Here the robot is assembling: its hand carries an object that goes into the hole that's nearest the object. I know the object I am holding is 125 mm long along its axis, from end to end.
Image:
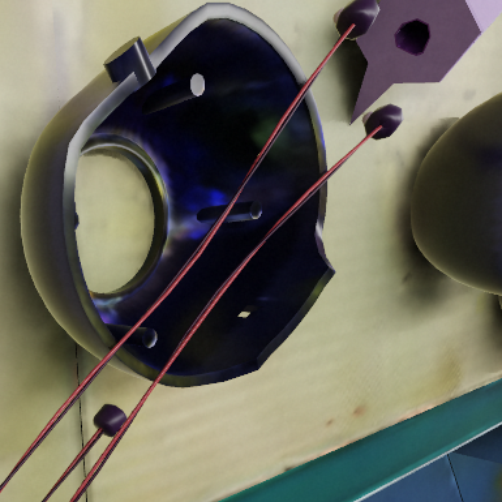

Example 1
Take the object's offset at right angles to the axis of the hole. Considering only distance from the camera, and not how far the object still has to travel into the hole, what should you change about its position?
Move it closer to the camera

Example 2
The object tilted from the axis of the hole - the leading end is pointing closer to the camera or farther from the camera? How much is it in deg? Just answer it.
0.6 degrees closer

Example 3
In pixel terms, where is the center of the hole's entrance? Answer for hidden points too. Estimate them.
[414, 36]

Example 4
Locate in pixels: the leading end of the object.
[118, 411]

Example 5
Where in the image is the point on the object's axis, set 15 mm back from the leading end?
[72, 464]

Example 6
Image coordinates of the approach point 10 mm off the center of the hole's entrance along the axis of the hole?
[392, 60]

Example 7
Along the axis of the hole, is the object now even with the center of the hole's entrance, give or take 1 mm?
no

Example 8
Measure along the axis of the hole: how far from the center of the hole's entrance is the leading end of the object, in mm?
122.5 mm

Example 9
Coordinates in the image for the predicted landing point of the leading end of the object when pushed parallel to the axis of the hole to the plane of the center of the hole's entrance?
[425, 68]

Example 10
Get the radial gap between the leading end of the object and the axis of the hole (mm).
8.6
